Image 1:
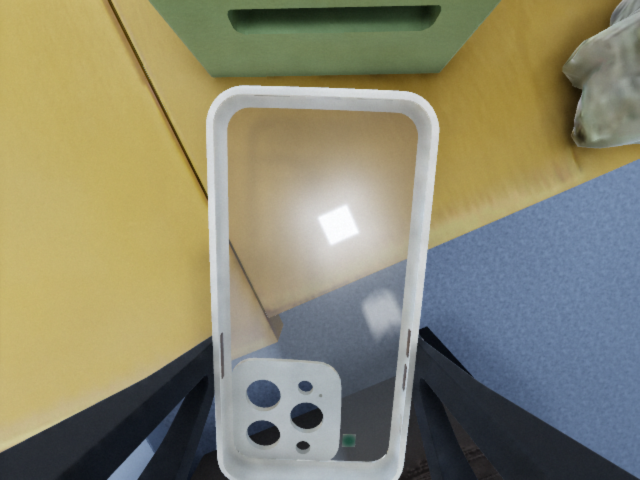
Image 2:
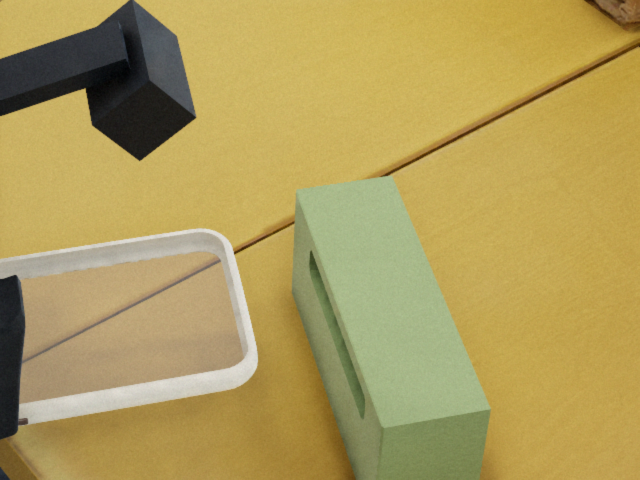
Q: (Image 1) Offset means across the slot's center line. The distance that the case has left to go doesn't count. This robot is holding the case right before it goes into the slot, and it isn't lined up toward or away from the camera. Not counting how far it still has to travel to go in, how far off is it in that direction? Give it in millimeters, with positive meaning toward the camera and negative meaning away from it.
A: +20.6 mm
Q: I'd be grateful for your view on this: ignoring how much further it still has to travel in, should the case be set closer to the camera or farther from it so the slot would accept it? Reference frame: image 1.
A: farther
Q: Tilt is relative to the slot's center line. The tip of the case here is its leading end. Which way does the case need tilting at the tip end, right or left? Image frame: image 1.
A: Left
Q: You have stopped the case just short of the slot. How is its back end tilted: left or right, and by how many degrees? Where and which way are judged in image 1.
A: Left, 3°
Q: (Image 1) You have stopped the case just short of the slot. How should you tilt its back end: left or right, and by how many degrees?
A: Right, 3°
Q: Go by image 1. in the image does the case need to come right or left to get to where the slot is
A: right
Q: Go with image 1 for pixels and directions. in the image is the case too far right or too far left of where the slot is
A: too far left
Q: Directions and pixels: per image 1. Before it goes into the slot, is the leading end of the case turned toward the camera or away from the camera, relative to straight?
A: toward
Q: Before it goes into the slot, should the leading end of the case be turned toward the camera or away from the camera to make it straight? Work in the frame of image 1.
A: away
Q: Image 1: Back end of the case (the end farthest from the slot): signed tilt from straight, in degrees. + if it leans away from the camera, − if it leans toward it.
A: 4°
